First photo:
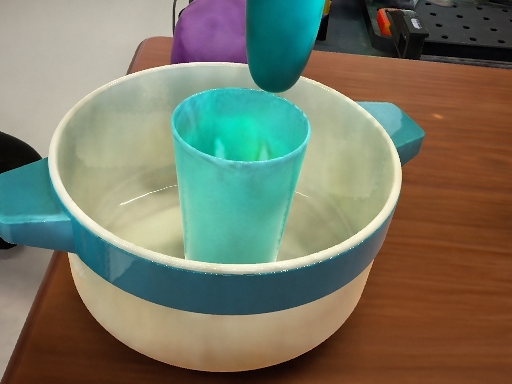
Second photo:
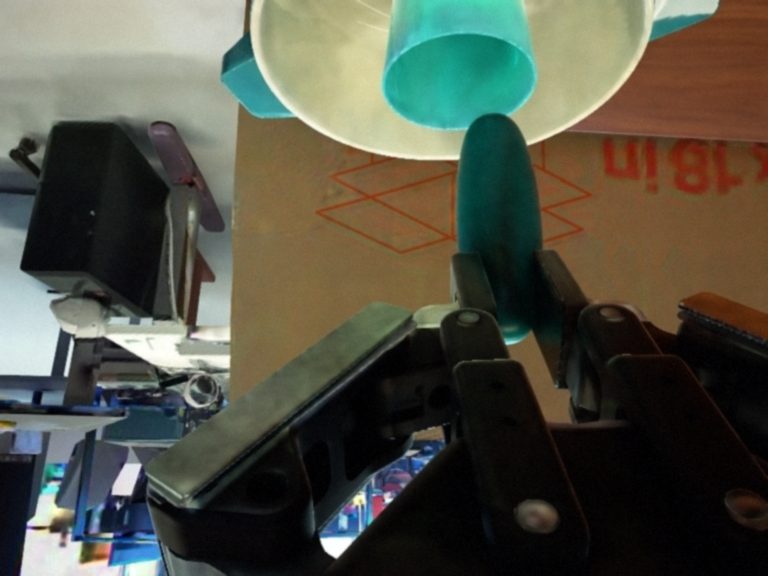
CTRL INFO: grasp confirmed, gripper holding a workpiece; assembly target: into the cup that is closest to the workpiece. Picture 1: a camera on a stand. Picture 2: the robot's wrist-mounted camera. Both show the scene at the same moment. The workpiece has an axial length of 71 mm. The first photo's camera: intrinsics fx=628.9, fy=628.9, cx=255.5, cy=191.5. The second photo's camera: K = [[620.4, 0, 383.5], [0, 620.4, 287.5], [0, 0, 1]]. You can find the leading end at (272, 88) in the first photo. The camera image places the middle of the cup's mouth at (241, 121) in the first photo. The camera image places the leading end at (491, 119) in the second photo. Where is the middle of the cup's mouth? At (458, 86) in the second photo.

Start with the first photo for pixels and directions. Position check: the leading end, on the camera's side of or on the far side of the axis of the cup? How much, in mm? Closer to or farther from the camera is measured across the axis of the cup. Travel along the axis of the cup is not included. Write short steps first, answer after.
The first photo: leading end at (272, 88), cup at (241, 121)
The second photo: leading end at (491, 119), cup at (458, 86)
Let g be the gap along the axis, d the offset away from the first photo's camera, and s the offset to the right in the first photo
s ≈ 9.4 mm
In the first photo it looks 12.2 mm out along the axis: 0.85 g + 0.53 d - 0.01 s = 12.2
In the second photo it looks 10.2 mm out along the axis: 0.8 g - 0.59 d + 0.13 s = 10.2
Solving: g = 13.0 mm, d = 2.4 mm
So: far side, 2.4 mm
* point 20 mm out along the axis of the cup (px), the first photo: (246, 70)
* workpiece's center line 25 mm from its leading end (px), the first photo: (281, 18)
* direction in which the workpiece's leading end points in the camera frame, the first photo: [-0.10, 0.77, 0.63]
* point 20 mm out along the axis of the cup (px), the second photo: (460, 141)
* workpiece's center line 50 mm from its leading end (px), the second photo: (500, 271)
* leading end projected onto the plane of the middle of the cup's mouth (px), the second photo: (489, 83)
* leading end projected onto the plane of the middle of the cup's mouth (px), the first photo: (268, 120)
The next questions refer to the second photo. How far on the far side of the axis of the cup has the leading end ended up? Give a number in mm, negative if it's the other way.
-0.1
